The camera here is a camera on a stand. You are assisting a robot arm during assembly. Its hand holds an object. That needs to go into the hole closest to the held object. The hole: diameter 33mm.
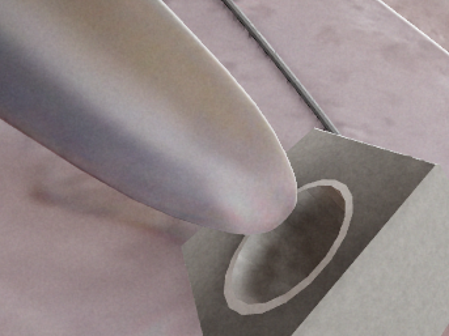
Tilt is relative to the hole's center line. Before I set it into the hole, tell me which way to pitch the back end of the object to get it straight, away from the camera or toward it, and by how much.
Toward the camera by 7°
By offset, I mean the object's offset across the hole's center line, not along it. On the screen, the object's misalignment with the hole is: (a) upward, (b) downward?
(a) upward
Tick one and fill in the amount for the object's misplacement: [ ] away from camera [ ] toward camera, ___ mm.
Away from camera, 9 mm
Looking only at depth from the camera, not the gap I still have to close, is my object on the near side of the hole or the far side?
It's on the far side.
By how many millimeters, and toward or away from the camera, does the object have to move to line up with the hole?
9 mm toward the camera.
